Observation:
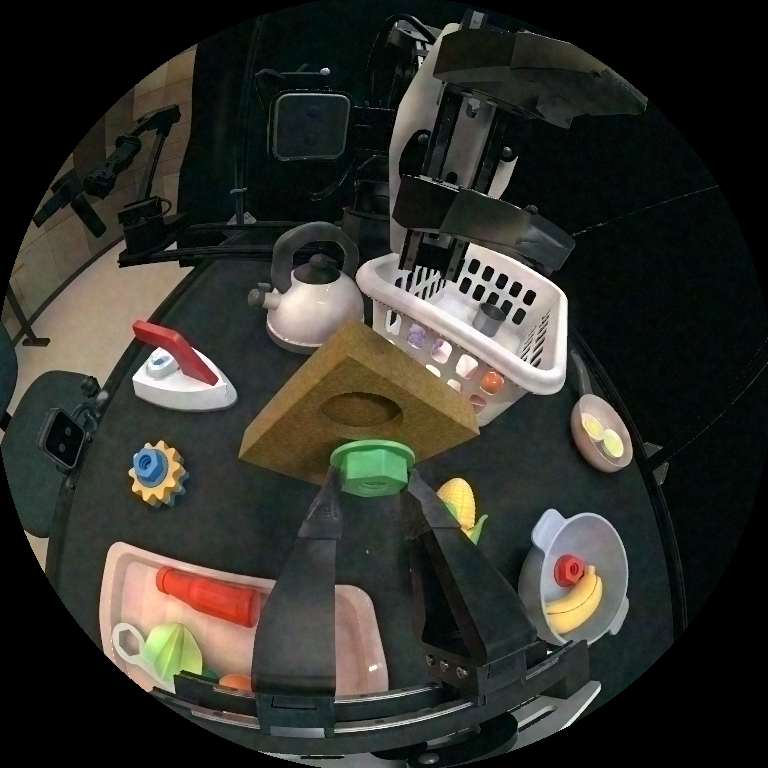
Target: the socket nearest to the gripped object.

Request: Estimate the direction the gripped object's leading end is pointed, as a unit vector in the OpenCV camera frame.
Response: [-0.05, -0.75, 0.66]
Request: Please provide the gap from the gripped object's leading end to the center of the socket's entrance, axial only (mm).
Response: 19.1 mm
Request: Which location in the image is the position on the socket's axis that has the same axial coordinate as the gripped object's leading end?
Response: [359, 458]
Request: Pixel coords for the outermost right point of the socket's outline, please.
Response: [403, 419]
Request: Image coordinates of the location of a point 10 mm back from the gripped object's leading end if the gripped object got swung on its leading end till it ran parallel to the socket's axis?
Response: [372, 481]
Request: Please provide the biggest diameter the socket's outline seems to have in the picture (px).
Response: 87 px
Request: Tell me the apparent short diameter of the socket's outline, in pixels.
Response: 47 px
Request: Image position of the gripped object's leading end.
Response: [372, 459]
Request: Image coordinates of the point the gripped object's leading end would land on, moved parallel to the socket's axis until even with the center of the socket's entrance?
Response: [372, 420]
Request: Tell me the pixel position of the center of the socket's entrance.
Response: [360, 419]
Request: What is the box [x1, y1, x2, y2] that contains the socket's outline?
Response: [316, 392, 403, 439]
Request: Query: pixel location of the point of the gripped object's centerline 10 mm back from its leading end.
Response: [373, 481]
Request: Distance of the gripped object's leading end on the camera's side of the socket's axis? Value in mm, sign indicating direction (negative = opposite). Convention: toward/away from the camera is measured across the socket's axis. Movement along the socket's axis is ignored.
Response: -0.6
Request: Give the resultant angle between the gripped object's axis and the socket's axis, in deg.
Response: 2°
